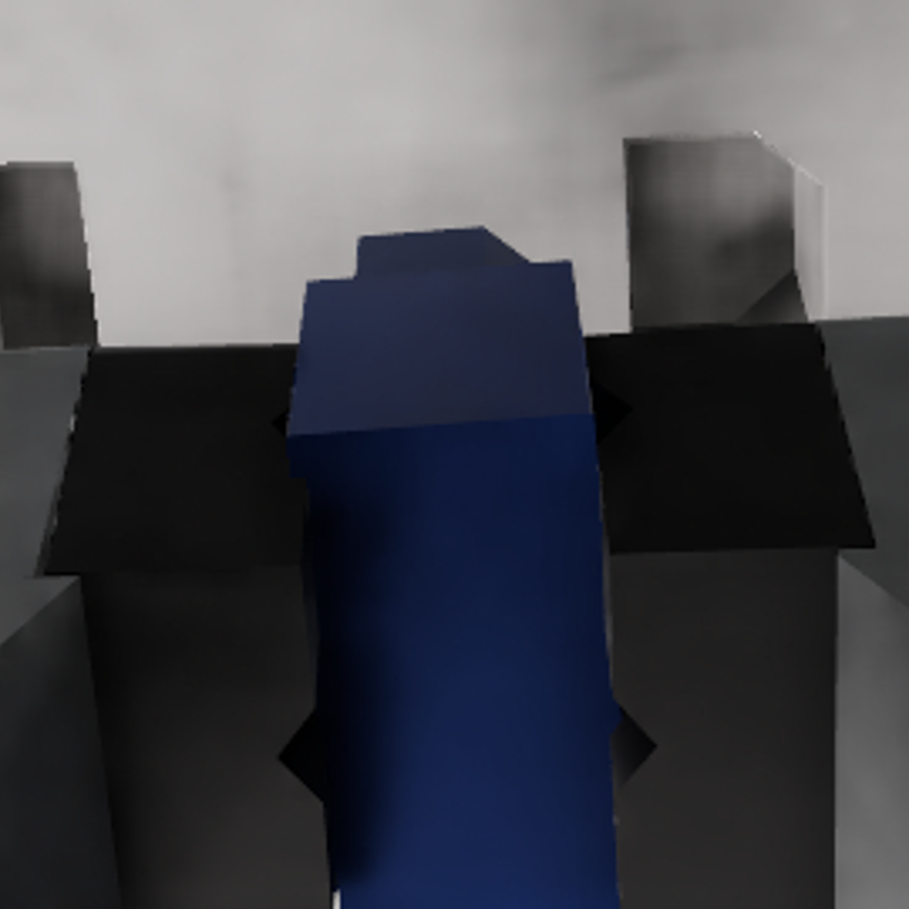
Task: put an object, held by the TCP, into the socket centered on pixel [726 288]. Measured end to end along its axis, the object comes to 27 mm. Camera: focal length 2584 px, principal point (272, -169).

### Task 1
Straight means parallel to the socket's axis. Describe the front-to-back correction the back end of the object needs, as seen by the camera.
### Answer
Leaning away from the camera
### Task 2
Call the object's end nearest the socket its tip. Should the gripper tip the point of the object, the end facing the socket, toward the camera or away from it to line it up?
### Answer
Toward the camera
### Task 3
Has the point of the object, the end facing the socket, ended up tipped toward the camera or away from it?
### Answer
Away from it
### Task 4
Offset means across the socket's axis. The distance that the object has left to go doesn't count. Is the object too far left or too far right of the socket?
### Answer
left
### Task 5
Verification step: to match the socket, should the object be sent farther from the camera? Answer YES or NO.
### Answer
YES
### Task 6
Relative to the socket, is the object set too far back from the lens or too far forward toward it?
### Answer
Too far forward toward the lens, 3 mm.
